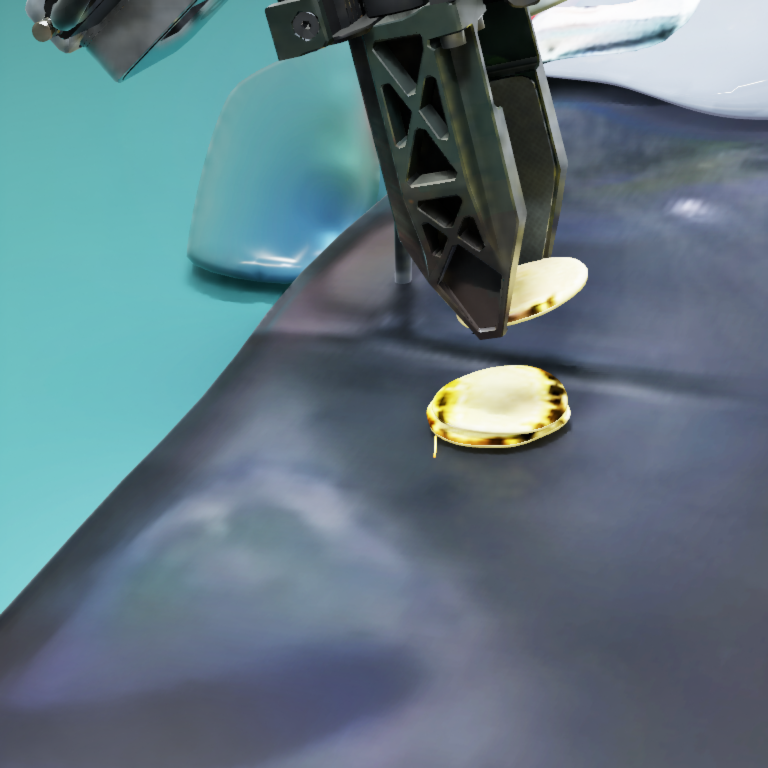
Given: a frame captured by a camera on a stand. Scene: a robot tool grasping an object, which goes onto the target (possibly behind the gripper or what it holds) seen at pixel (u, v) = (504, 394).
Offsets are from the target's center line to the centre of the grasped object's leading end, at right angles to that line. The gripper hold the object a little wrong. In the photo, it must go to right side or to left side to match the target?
Left side
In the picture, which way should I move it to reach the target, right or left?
left
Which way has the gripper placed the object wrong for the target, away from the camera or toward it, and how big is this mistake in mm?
Toward the camera, 1 mm.
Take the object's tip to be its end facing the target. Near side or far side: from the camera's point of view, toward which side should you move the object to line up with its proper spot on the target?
Far side
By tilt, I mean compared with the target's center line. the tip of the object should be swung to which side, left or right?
left
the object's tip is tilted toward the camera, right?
yes
